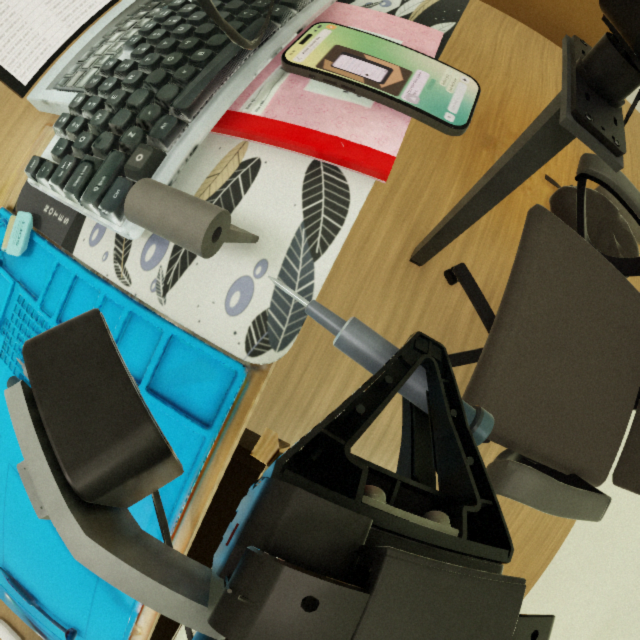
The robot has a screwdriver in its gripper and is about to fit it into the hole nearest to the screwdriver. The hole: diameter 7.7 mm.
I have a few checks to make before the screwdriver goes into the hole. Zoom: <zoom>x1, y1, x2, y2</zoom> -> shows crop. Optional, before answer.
<zoom>140, 190, 350, 400</zoom>
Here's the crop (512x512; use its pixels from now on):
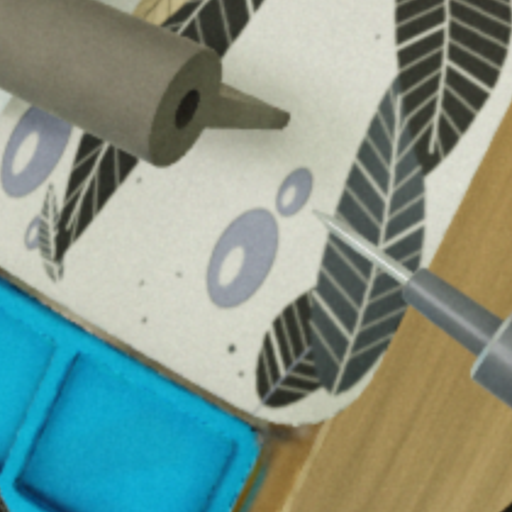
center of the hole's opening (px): [187, 109]
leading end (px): [313, 210]
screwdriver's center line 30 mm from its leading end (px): [461, 317]
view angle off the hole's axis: 65°
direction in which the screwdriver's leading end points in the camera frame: [-0.80, -0.58, 0.13]
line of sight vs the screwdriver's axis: 70°
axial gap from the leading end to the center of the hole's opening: 30 mm
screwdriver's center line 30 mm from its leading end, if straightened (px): [478, 292]
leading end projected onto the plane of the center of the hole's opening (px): [162, 136]
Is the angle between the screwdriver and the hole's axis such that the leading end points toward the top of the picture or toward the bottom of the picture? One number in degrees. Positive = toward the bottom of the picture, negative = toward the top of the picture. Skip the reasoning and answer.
-9
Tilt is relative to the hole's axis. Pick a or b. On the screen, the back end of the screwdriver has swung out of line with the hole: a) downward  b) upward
a
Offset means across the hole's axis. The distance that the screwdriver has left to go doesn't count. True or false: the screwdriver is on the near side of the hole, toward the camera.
True
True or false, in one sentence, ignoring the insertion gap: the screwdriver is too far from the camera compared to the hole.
False, it is not too far from the camera.
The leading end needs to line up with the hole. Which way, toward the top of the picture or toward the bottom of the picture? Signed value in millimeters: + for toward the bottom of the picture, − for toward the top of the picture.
-6
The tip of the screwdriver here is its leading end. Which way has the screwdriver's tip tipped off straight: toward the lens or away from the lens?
Away from the lens, by 7°.
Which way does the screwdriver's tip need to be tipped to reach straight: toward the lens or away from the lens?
Toward the lens, by 7°.
